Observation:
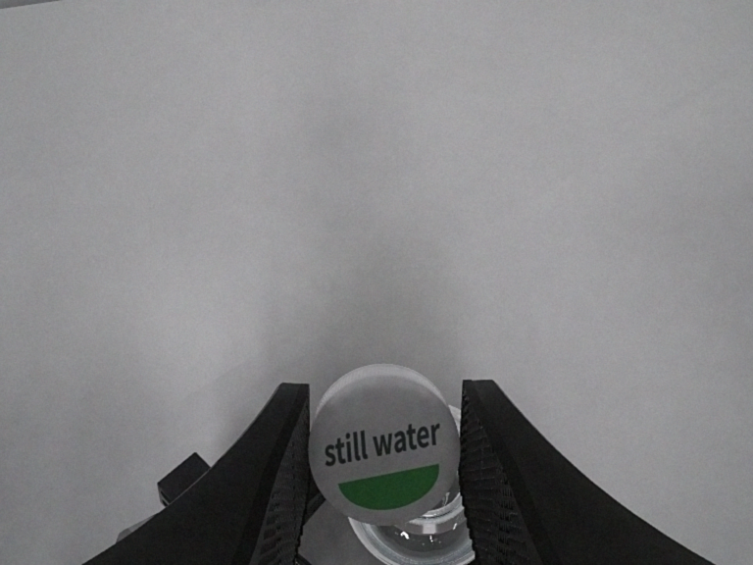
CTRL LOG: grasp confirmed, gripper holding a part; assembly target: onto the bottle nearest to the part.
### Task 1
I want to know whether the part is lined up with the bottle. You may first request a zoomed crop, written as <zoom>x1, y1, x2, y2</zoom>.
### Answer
<zoom>250, 255, 560, 565</zoom>
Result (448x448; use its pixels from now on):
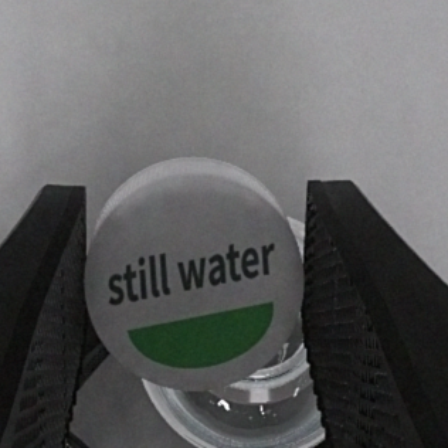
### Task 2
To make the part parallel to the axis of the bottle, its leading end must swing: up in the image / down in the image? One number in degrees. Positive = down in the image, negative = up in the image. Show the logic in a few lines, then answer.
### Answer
Leading end at x=192, y=258
10 mm back along its center line: x=194, y=280
If it were straight, that would be at x=187, y=248
The difference has a component of 31.5 px down in the image
At about 7.27 px/mm, that's 31.5 / 7.27 = 4.3 mm
Its tail end leans asin(4.3 / 10) = 25° that way, so its leading end points up in the image
So: 25
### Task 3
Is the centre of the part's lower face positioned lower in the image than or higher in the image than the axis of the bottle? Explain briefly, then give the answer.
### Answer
Leading end at x=192, y=258, bottle at x=251, y=299
Gap along the axis ≈ 15.2 mm
Pushed straight on, it lands at x=198, y=272
Its miss has a component of 28.0 px up in the image
Scale that way ≈ 6.17 px/mm
Offset = 28.0 / 6.17 = 4.5 mm
So: Higher
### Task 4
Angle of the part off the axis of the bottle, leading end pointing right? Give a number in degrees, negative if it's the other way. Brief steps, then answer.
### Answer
Leading end at x=192, y=258
10 mm back along its center line: x=194, y=280
If it were straight, that would be at x=187, y=248
The difference has a component of 5.9 px right
At about 7.07 px/mm, that's 5.9 / 7.07 = 0.8 mm
Its tail end leans asin(0.8 / 10) = 5° that way, so its leading end points left
So: -5
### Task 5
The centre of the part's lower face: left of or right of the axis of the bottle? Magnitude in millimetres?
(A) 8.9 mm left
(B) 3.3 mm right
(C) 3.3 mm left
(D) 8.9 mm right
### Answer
A
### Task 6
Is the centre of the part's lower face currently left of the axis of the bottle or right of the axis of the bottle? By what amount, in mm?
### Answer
8.9 mm left
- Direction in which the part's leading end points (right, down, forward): [-0.02, -0.04, 1.00]
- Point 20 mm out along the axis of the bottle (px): x=252, y=285
